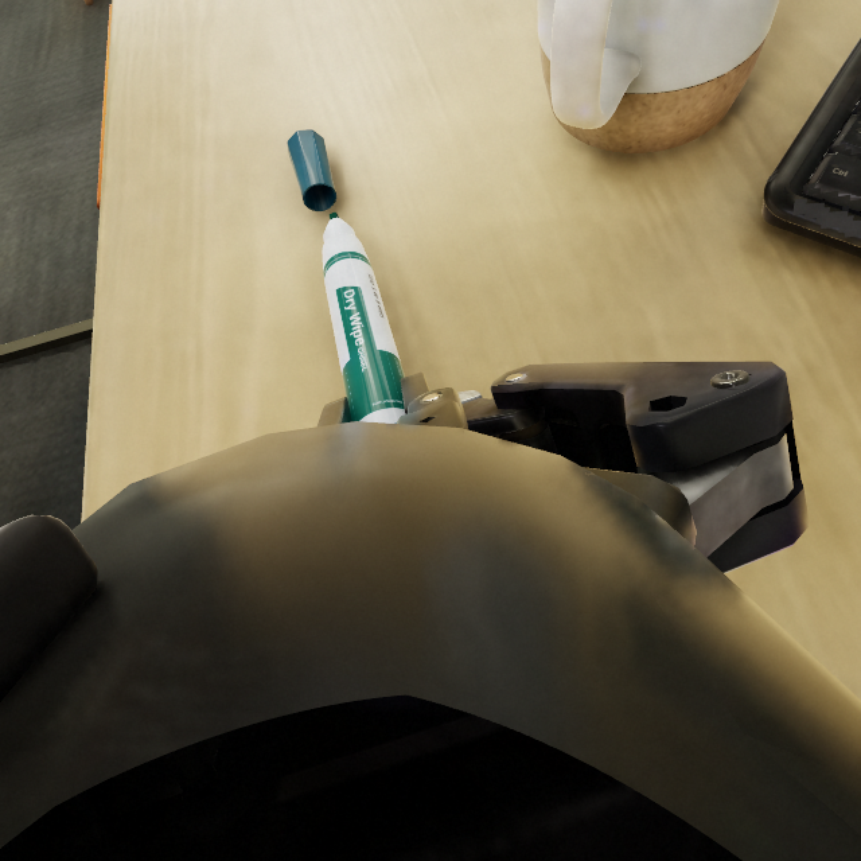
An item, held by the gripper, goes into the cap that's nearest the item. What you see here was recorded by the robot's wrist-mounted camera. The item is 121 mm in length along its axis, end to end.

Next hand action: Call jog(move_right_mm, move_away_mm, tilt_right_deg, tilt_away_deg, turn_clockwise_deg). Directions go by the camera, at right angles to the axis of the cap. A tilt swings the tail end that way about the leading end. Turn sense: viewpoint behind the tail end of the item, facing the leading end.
jog(-3.8, 7.4, 1, 9, 0)
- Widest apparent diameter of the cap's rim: 31 px
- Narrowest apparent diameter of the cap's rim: 25 px
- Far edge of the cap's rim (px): (323, 209)
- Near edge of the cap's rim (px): (316, 185)
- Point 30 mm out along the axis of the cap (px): (333, 247)
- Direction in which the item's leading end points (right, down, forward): [-0.23, -0.77, 0.60]
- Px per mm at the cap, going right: 2.4
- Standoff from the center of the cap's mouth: 21 mm
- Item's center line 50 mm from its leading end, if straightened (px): (360, 311)
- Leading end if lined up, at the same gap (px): (329, 232)
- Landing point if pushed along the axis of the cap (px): (324, 181)
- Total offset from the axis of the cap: 8 mm
